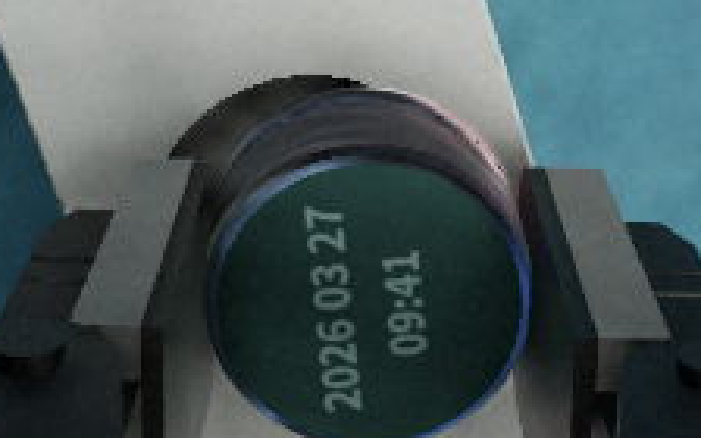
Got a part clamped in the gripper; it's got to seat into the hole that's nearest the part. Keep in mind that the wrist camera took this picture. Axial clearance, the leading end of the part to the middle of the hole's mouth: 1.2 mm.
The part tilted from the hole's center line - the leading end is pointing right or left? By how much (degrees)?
0°
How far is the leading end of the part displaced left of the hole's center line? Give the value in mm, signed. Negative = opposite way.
-4.9
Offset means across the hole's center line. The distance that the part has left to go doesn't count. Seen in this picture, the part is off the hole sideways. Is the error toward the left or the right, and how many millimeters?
Toward the right, 4.9 mm
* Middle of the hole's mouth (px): (311, 227)
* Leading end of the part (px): (363, 230)
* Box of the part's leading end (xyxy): [210, 85, 517, 369]
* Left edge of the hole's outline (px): (151, 233)
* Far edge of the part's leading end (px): (368, 369)
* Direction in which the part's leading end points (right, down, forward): [0.00, -0.27, 0.96]
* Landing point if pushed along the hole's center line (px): (363, 225)
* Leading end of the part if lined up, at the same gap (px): (311, 232)
